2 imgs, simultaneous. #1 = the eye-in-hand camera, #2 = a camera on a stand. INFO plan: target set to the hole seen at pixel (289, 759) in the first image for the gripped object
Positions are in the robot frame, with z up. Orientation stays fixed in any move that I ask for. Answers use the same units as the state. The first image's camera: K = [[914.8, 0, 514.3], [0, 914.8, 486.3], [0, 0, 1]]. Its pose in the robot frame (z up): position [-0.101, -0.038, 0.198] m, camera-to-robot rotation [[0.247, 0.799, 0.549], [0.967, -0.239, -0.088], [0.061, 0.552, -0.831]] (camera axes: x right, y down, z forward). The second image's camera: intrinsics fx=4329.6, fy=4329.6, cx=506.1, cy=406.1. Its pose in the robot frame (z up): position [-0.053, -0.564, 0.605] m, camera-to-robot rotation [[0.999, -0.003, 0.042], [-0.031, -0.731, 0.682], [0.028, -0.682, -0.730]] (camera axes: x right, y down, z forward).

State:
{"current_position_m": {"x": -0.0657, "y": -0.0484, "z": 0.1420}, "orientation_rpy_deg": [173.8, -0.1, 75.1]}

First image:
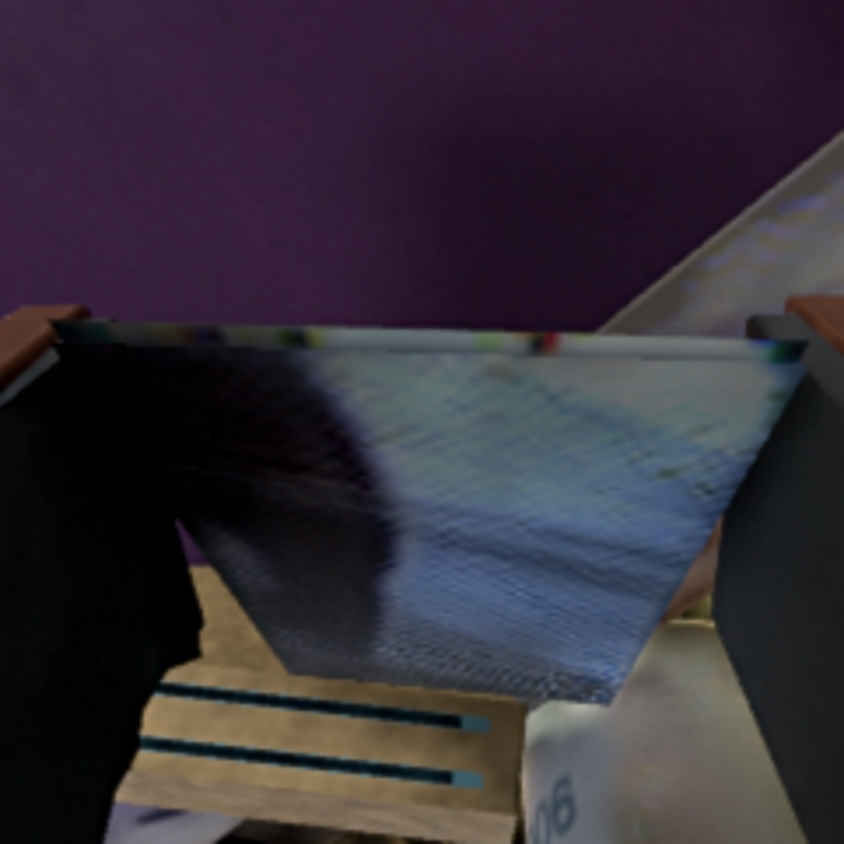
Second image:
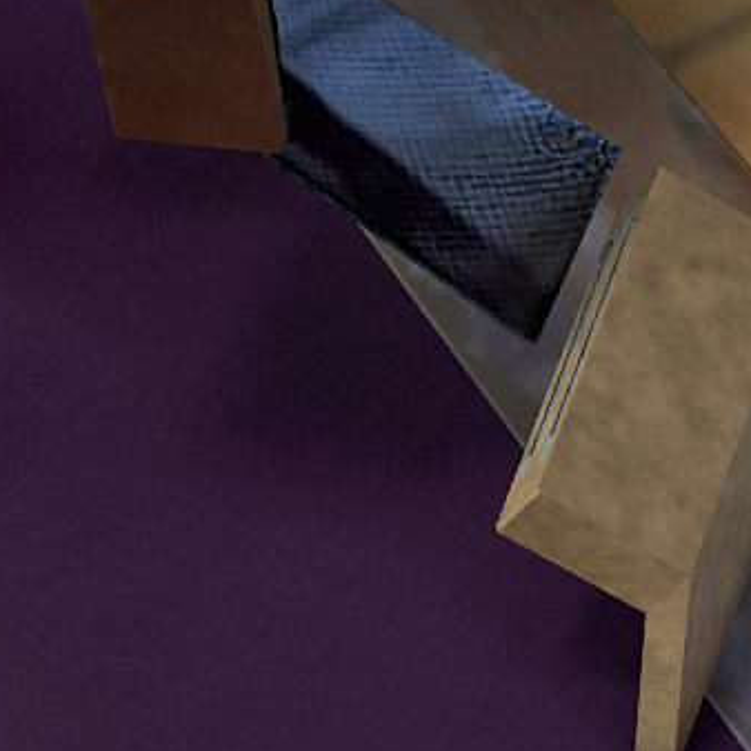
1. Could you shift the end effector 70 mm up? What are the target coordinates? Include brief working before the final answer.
Now at {"x": -0.0657, "y": -0.0484, "z": 0.1420}
Move by {"x": 0.0000, "y": 0.0000, "z": 0.0700}
x: -0.0657 + 0.0000 = -0.0657
y: -0.0484 + 0.0000 = -0.0484
z: 0.1420 + 0.0700 = 0.2120
Answer: {"x": -0.0657, "y": -0.0484, "z": 0.2120}
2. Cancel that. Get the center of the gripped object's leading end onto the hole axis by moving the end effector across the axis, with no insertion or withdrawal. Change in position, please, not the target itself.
{"x": -0.0023, "y": -0.0222, "z": 0.0072}
